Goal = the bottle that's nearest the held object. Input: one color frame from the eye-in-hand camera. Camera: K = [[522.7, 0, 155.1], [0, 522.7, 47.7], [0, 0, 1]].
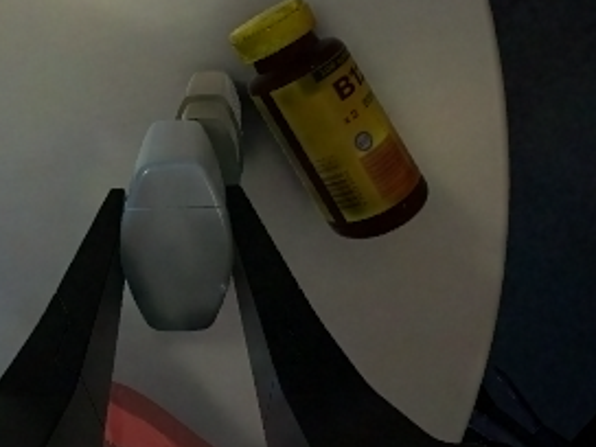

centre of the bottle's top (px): [204, 175]
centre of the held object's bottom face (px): [178, 185]
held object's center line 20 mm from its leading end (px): [177, 209]
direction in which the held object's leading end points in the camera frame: [0.05, -0.10, 0.99]
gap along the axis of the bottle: 5 mm
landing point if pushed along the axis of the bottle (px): [179, 180]
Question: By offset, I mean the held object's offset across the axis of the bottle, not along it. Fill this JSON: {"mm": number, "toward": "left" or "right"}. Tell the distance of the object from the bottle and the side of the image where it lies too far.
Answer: {"mm": 8, "toward": "left"}
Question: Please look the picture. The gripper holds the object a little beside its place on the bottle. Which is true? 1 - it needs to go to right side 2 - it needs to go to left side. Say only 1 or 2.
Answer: 1
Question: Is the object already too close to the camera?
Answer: No
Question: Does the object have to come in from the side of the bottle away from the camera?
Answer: Yes
